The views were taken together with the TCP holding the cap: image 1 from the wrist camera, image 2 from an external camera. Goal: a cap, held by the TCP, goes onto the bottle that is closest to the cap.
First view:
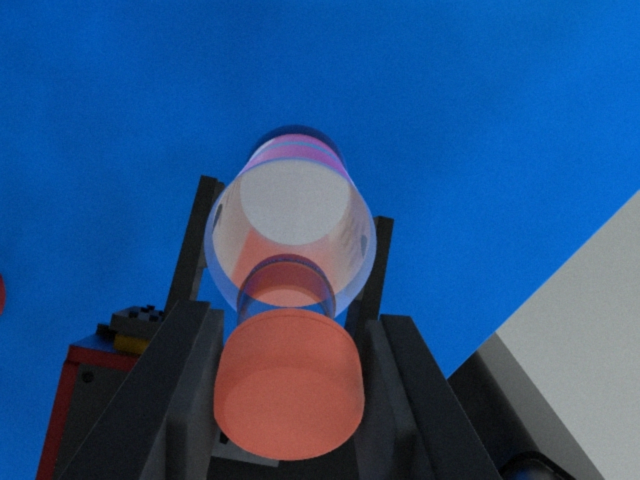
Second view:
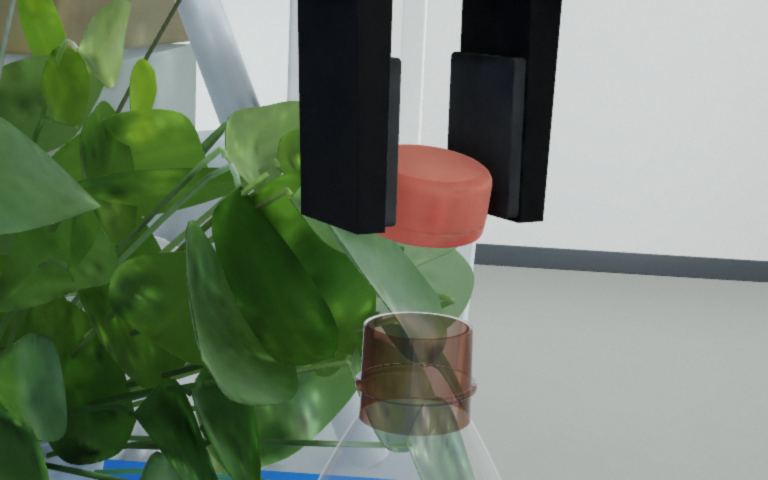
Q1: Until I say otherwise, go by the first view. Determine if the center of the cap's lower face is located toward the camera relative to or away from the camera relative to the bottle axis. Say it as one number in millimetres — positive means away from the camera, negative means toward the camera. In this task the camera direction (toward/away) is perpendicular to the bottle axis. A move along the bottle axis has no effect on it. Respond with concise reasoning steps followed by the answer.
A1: The first view: leading end at (290, 361), bottle at (284, 328)
The second view: leading end at (419, 223), bottle at (418, 325)
Let g be the gap along the axis, d the offset away from the first view's camera, and s the offset to the right in the first view
s ≈ 1.8 mm
In the first view it looks 6.8 mm out along the axis: 0.47 g + 0.88 d - 0.01 s = 6.8
In the second view it looks 23.4 mm out along the axis: 0.97 g - 0.22 d + 0.14 s = 23.4
Solving: g = 22.9 mm, d = -4.5 mm
Answer: -4.5

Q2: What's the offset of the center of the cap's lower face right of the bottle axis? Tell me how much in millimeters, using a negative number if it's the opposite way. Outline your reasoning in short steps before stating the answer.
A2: Leading end at (290, 361), bottle at (284, 328)
Gap along the axis ≈ 23.0 mm
Pushed straight on, it lands at (292, 313)
Its miss has a component of 6.9 px right
Scale that way ≈ 3.84 px/mm
Offset = 6.9 / 3.84 = 1.8 mm
Answer: 1.8

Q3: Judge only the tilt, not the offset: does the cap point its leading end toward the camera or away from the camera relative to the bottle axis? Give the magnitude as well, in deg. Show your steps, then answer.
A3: If it were straight, the cap would be seen about 31° from end-on
It's seen about 43° from end-on
Its tail end leans 43 - 31 = 12° away from the camera, so its leading end points toward the camera
Answer: toward, 12°

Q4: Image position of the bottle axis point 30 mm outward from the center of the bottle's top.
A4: (280, 397)

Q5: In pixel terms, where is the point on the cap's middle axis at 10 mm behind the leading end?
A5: (288, 395)

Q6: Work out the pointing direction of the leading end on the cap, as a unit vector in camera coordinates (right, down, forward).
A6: [-0.01, -0.49, 0.87]

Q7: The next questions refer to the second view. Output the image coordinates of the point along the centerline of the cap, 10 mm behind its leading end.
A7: (425, 183)

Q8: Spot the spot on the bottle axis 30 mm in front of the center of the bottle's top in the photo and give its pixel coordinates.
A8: (425, 197)

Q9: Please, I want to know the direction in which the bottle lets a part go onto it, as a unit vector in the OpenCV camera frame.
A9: [-0.04, 0.98, 0.20]

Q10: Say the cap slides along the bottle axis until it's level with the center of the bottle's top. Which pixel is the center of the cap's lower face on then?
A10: (414, 319)

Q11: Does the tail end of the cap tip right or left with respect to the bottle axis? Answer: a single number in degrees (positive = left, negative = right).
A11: -6

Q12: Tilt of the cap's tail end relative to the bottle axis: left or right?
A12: right
